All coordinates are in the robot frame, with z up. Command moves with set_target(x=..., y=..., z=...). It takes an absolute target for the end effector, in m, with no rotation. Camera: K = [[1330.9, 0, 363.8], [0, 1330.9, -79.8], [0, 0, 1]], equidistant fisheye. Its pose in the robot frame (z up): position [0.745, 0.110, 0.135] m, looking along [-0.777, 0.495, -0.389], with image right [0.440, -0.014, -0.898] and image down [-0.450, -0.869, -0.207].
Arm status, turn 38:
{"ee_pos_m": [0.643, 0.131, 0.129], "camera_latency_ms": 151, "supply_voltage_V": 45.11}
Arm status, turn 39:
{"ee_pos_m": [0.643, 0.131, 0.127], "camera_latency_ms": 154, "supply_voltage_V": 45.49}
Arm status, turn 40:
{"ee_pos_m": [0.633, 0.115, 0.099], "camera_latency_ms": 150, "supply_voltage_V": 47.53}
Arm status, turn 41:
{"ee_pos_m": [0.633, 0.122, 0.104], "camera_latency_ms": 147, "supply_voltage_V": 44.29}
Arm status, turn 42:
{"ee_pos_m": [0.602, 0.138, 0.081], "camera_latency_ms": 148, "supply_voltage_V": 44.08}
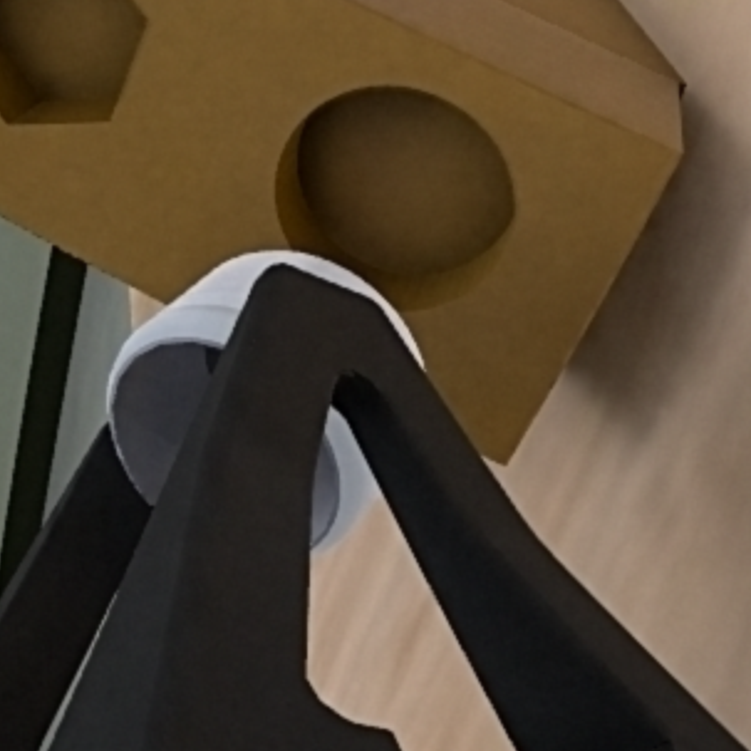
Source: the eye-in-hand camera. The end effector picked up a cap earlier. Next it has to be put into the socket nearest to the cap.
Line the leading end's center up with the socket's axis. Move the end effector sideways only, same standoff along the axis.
set_target(x=0.608, y=0.143, z=0.080)
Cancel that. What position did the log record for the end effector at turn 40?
[0.633, 0.115, 0.099]
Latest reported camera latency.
148 ms
